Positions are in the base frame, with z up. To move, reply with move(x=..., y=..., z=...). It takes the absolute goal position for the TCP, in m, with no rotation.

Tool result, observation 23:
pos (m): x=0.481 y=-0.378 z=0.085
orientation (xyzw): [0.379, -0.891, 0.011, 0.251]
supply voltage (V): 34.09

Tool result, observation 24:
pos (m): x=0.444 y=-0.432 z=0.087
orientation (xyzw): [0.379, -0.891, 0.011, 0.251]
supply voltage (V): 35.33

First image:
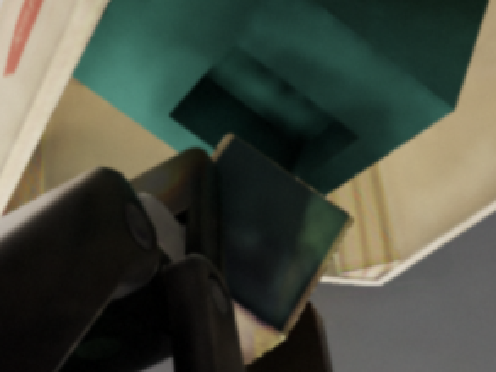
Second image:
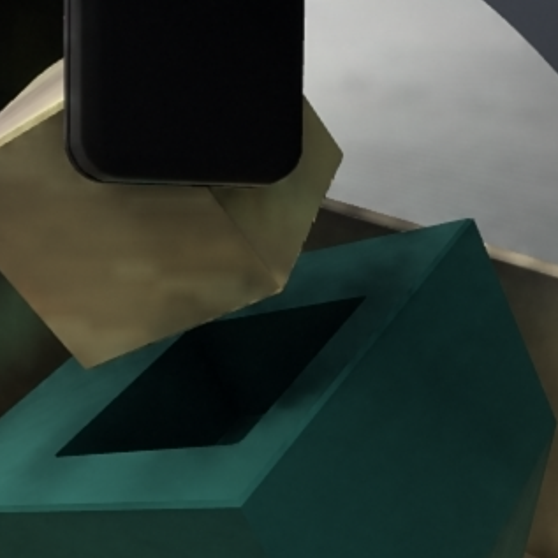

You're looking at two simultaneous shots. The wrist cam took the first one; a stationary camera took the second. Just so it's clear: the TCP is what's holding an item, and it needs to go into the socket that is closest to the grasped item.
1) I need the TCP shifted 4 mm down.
move(x=0.444, y=-0.432, z=0.083)
